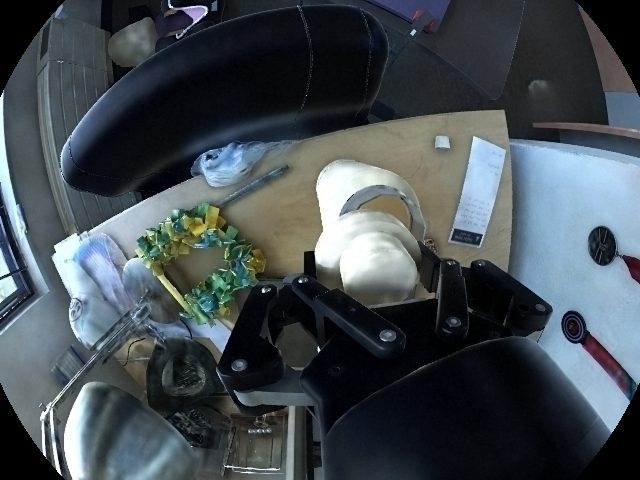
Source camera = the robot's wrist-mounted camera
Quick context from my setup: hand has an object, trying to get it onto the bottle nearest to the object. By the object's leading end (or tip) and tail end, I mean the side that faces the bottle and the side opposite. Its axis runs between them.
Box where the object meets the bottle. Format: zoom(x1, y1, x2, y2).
zoom(230, 150, 450, 370)
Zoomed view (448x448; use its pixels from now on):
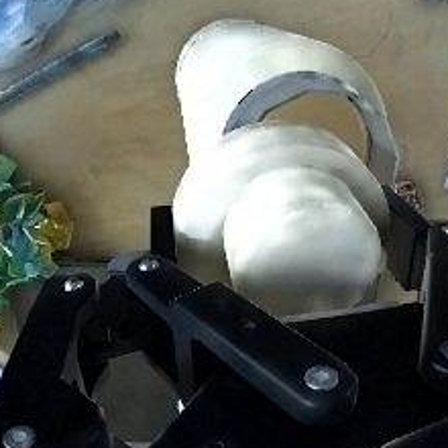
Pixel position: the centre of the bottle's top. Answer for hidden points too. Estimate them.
(320, 175)
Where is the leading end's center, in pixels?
(272, 214)
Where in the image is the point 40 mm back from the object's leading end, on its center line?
(300, 284)
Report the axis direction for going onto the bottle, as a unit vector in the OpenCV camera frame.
[-0.04, -0.36, 0.93]
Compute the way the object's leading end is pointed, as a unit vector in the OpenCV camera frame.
[-0.04, -0.45, 0.89]
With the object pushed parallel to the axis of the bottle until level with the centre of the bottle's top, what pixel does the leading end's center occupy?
(269, 207)
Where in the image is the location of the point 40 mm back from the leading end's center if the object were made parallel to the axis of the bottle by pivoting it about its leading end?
(301, 274)
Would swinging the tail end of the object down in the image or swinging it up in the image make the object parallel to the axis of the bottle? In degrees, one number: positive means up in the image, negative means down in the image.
5
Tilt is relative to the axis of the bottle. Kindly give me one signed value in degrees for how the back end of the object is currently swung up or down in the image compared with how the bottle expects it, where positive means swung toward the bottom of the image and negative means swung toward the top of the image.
+5°
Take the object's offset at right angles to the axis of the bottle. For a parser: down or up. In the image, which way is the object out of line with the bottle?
down
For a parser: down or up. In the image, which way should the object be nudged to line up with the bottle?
up
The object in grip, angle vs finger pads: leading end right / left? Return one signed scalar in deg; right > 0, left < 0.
1
